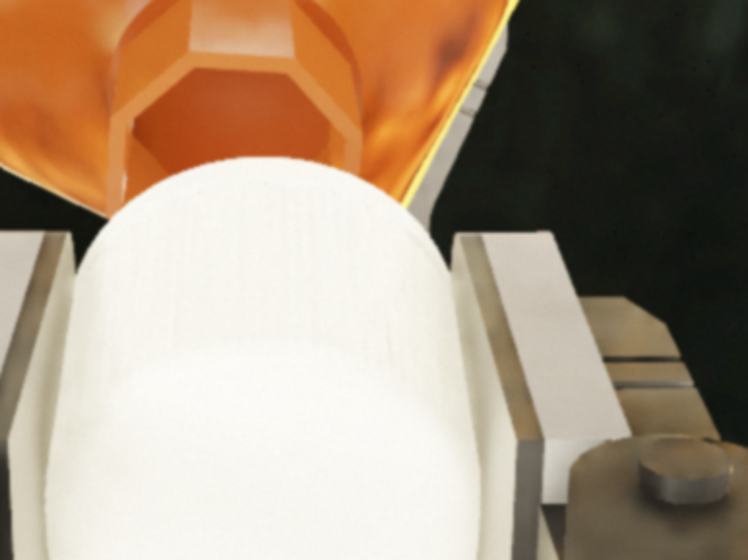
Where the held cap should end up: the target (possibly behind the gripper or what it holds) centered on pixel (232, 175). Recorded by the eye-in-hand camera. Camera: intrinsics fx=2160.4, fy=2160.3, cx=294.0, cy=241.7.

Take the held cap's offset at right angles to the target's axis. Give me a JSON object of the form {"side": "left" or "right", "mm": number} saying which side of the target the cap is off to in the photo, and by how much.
{"side": "right", "mm": 2.4}

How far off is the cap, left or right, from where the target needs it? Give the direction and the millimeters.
2.4 mm right

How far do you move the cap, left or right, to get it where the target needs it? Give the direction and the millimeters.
2.4 mm left

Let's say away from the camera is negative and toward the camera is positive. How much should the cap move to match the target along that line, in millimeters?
+2.3 mm

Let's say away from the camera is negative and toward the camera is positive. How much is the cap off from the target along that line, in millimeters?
-2.3 mm

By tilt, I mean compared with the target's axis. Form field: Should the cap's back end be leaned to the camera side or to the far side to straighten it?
The back end should be leaned 9° to the camera side.

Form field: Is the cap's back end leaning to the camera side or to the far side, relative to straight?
The back end leans 9° to the far side.

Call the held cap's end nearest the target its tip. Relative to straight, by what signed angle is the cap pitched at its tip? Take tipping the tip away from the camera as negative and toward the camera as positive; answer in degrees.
+9°
